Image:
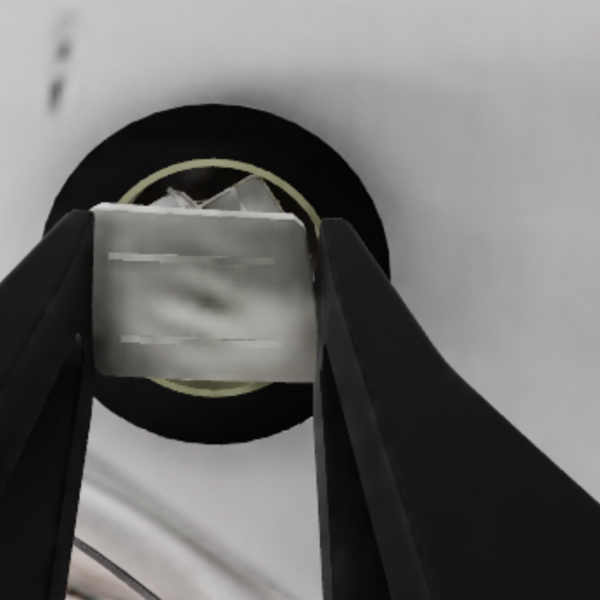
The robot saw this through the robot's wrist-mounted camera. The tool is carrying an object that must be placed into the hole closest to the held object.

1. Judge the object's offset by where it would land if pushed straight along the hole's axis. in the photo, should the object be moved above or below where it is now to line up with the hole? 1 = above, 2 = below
2

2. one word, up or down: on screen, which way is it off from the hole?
up
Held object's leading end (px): (208, 286)
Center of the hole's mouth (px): (213, 281)

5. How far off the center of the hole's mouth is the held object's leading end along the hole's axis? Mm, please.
Can't tell exactly from nearly end-on: about 17 to 32 mm. A look from the side would settle it.
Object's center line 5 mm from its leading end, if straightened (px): (206, 294)
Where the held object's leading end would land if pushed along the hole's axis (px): (216, 249)
